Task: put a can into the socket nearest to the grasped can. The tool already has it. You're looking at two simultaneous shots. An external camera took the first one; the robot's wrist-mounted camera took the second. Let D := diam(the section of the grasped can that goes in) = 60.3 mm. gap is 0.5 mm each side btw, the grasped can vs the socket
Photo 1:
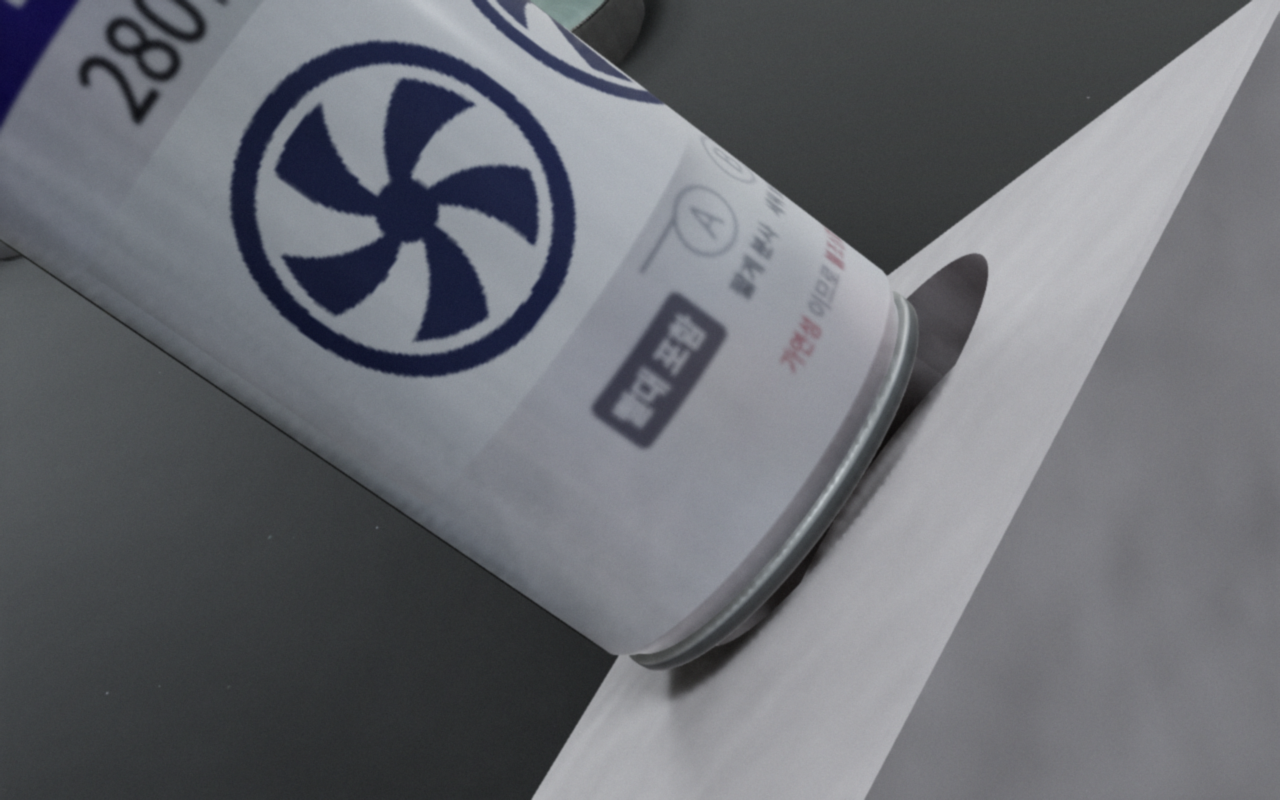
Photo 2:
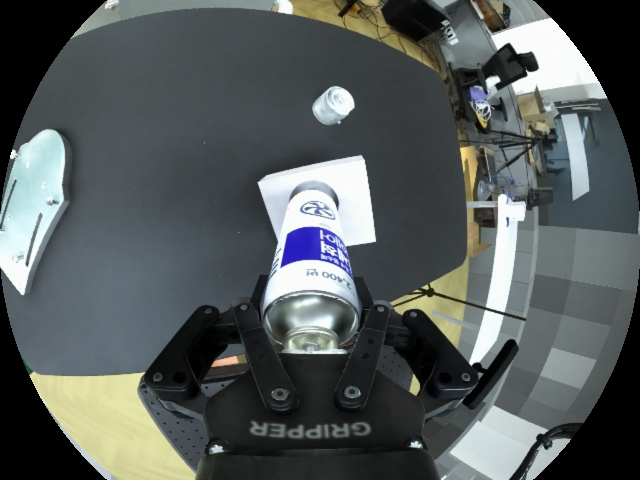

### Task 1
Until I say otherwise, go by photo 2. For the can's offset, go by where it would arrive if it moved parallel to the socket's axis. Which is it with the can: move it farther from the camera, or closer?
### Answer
Move it closer to the camera, 8.5 mm.

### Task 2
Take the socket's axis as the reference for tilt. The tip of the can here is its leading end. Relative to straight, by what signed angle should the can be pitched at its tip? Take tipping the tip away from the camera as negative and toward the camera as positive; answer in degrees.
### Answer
+2°

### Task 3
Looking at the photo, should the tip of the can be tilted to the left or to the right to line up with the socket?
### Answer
To the right.

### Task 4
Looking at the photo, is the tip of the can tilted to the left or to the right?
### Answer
To the left.
